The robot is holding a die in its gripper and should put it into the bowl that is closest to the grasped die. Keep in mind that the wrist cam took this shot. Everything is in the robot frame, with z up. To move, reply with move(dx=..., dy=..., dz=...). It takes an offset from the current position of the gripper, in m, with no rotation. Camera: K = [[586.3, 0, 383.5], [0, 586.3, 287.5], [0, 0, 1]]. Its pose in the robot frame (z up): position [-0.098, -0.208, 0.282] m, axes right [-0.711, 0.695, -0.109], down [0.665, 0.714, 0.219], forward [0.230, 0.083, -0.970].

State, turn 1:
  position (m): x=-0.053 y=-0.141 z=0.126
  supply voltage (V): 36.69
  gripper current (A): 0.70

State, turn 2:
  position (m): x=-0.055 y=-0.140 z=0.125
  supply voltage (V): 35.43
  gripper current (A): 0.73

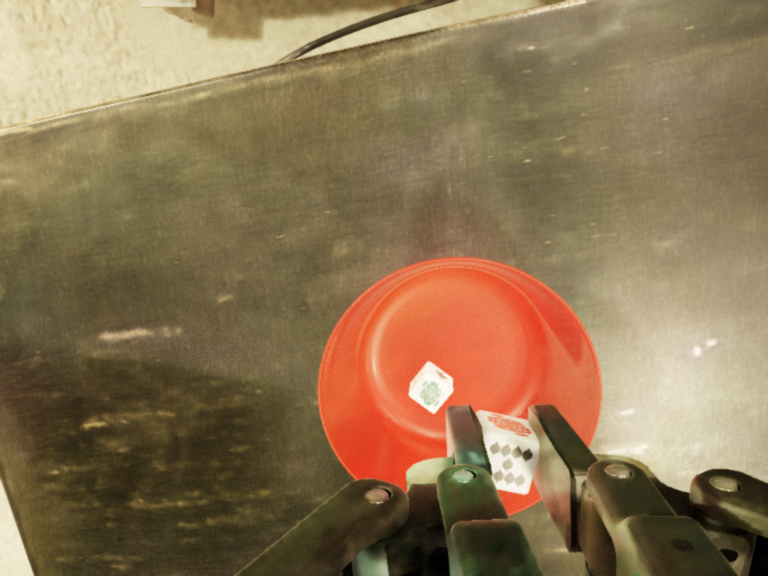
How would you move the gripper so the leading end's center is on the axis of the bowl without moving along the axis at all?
move(dx=0.020, dy=0.005, dz=0.000)
